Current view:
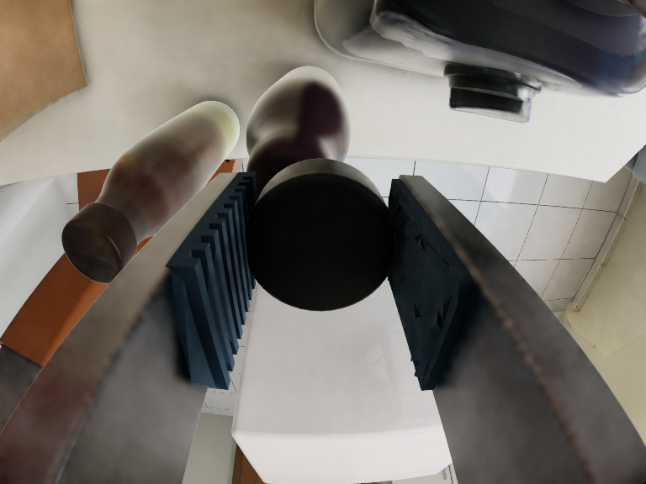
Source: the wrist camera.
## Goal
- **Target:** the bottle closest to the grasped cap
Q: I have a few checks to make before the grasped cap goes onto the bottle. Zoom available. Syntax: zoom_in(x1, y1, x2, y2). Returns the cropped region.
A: zoom_in(220, 110, 460, 350)
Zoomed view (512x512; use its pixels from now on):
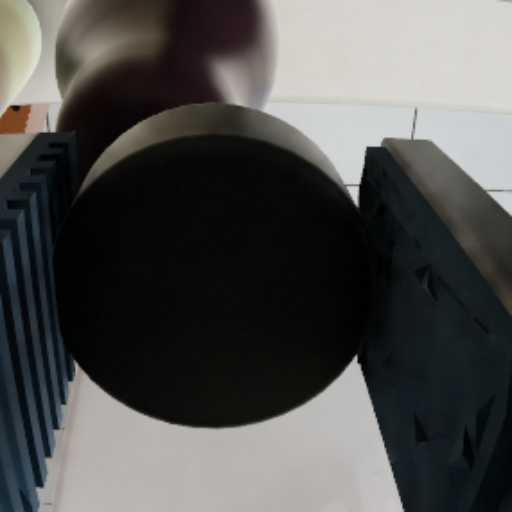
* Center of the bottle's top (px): [140, 167]
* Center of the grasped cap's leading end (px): [213, 238]
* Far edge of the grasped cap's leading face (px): [197, 355]
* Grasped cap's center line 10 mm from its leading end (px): [213, 278]
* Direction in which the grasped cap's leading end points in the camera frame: [-0.01, -0.45, 0.89]
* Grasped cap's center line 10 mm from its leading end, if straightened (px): [213, 290]
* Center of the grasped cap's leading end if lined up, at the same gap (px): [126, 236]
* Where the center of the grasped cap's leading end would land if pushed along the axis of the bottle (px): [213, 169]
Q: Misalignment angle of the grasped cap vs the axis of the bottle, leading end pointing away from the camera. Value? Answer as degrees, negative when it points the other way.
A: 8.1
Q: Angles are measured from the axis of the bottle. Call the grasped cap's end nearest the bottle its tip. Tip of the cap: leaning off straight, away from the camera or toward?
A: Away
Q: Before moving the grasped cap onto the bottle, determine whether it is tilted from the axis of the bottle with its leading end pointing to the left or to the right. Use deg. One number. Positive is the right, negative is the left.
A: 0.9
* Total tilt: 8.1 degrees
